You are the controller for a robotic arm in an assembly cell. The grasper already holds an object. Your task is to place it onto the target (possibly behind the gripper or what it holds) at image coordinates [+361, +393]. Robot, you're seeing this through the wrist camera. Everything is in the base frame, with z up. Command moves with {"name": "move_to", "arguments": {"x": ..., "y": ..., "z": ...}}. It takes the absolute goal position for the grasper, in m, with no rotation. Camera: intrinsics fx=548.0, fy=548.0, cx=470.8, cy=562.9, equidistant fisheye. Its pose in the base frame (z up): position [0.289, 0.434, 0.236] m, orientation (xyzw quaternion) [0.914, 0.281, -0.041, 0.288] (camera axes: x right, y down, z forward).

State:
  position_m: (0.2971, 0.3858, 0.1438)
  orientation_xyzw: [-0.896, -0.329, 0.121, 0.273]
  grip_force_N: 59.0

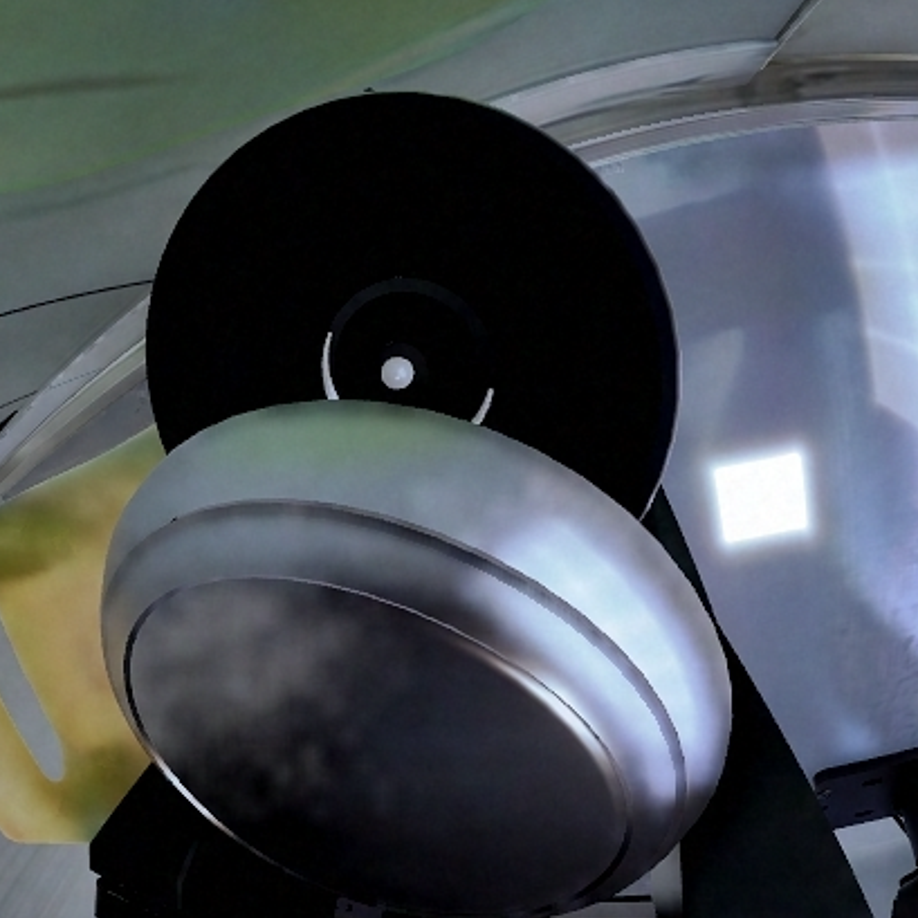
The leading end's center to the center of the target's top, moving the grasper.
{"name": "move_to", "arguments": {"x": 0.2774, "y": 0.4059, "z": 0.1262}}
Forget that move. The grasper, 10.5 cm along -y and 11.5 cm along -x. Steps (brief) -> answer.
Now at (0.2971, 0.3858, 0.1438)
Move by (-0.1150, -0.1050, 0.0000)
x: 0.2971 - 0.1150 = 0.1821
y: 0.3858 - 0.1050 = 0.2808
z: 0.1438 + 0.0000 = 0.1438
Final answer: {"name": "move_to", "arguments": {"x": 0.1821, "y": 0.2808, "z": 0.1438}}
